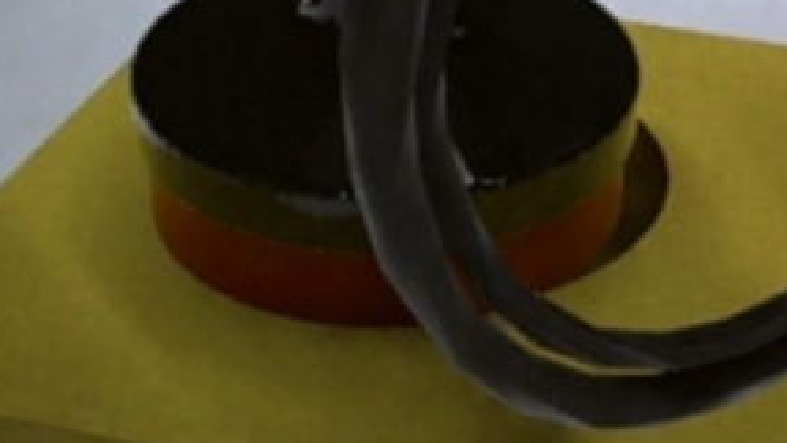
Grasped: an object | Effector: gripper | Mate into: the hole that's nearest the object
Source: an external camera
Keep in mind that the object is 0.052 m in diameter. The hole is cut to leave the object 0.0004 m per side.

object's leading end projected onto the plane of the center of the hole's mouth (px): [389, 197]

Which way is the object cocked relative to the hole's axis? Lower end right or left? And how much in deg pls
1° left
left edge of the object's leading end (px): [151, 193]
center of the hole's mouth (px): [426, 171]
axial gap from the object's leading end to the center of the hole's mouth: 1 mm
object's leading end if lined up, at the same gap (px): [426, 164]

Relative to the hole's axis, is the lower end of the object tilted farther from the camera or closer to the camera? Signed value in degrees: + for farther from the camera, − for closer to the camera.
1
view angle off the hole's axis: 59°
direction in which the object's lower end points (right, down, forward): [-0.06, 0.88, 0.47]
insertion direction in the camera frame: [-0.04, 0.89, 0.45]
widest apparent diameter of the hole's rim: 490 px
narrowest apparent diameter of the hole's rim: 254 px

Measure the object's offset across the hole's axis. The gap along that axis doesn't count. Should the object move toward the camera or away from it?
away

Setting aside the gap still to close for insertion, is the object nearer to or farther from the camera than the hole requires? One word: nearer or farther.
nearer
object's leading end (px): [389, 190]
